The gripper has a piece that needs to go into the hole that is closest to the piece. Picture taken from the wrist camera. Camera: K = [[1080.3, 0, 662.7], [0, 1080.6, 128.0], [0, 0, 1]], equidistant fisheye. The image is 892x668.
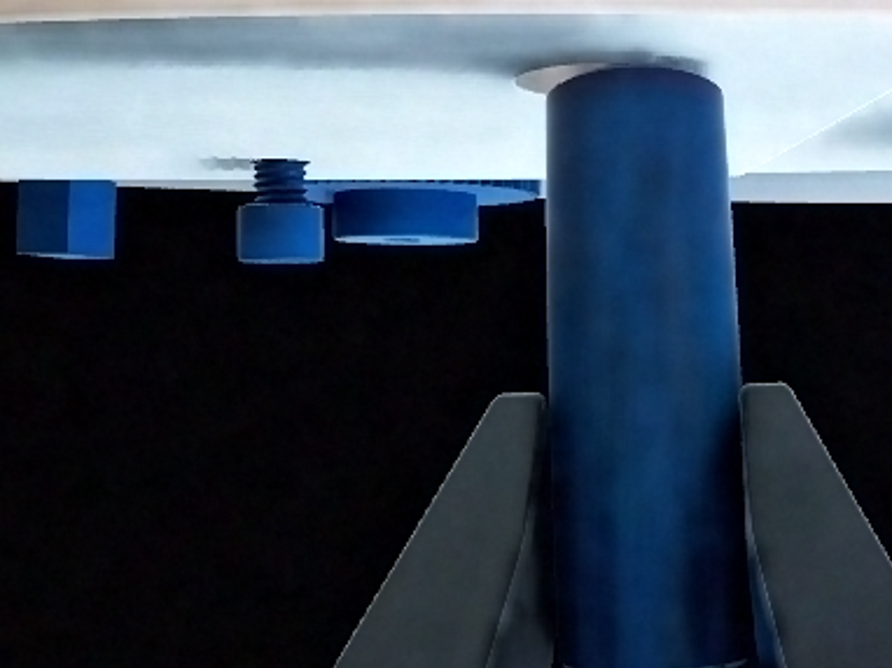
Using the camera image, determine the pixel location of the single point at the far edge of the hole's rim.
[605, 99]
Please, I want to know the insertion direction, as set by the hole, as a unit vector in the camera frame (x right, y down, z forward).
[-0.03, -0.99, 0.16]
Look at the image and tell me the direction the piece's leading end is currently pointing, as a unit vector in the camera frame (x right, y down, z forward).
[-0.04, -0.94, 0.34]
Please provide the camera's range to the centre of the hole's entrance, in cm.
10.3 cm
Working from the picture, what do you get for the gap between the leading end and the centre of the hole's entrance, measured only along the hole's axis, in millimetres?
2.4 mm
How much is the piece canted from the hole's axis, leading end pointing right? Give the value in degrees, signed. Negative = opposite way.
0
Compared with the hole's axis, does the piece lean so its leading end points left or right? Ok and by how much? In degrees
0°
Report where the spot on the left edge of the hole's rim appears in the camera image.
[515, 84]
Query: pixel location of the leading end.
[634, 96]
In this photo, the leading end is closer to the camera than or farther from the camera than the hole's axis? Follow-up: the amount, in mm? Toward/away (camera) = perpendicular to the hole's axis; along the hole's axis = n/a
Closer, 5.1 mm
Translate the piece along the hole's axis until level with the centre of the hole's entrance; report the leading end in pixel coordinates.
[633, 71]
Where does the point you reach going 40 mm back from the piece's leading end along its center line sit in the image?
[650, 552]
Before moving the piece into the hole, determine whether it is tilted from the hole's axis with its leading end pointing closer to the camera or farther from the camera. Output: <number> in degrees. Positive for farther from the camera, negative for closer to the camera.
11
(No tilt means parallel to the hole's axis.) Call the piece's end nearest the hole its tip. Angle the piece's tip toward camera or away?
toward
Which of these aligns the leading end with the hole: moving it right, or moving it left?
Left
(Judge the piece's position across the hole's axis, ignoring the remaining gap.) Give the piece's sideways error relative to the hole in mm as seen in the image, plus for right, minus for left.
+2.8 mm
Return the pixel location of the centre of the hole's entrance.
[603, 82]
